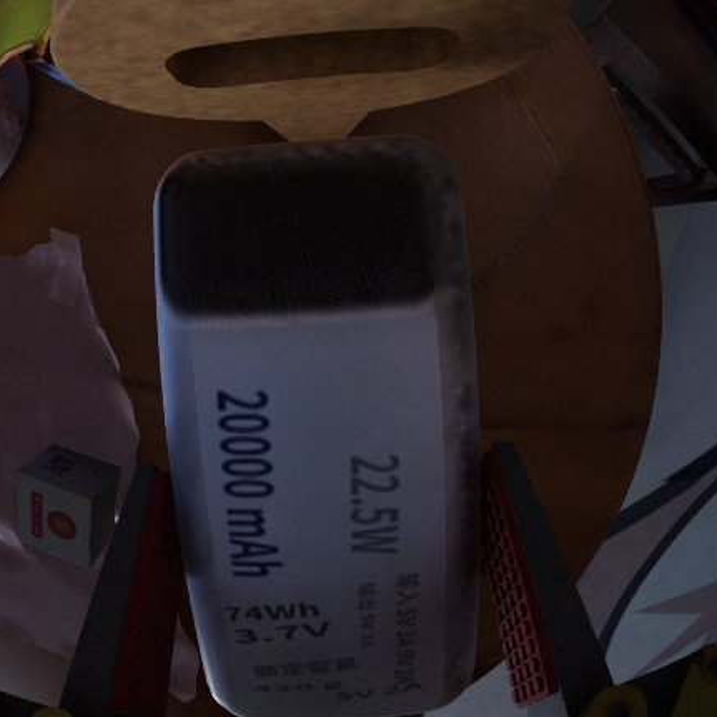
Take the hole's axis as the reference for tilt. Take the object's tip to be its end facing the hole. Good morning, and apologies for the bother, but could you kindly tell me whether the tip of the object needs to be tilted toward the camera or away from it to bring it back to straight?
Toward

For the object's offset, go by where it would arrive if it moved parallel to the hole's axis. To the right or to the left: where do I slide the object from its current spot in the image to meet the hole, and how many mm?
To the right, 4.4 mm
